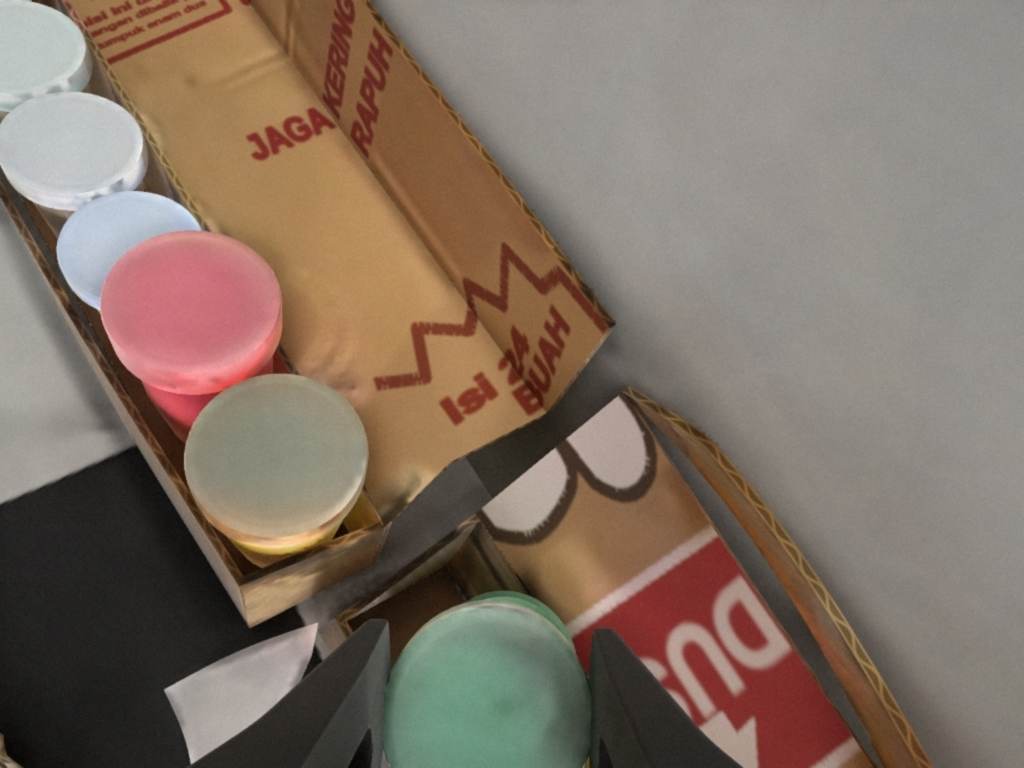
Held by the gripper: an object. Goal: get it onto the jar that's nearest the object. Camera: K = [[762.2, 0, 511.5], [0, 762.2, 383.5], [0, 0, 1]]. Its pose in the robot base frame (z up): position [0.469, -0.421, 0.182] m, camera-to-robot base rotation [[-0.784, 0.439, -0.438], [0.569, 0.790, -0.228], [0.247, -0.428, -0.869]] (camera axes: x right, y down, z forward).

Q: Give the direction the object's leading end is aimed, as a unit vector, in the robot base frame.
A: [-0.35, -0.10, -0.93]
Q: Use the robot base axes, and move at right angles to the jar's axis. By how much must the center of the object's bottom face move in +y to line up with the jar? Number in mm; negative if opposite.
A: -2.1
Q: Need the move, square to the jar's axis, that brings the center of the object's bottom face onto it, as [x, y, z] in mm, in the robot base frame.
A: [-7.2, -2.1, 0.0]
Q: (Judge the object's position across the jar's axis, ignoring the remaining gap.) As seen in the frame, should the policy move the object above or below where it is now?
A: Above
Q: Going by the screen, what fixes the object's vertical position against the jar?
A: Bring it higher
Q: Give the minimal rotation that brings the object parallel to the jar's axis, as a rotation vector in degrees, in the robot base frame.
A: [6, -20, 0]
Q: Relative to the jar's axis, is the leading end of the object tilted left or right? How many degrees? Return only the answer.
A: right, 13 degrees
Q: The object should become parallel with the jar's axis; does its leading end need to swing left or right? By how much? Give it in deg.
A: left, 13 degrees
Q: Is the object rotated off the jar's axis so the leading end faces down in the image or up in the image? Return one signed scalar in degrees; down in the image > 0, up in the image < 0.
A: -17
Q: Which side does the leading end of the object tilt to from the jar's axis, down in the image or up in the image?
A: up
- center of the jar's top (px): (506,667)
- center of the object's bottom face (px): (488,702)
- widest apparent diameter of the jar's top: 162 px
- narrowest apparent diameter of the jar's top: 146 px
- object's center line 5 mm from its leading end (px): (487,711)
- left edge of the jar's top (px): (430,665)
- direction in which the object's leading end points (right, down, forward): [-0.02, 0.17, 0.99]
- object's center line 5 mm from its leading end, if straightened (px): (495,700)
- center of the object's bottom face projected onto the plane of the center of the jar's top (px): (478,705)
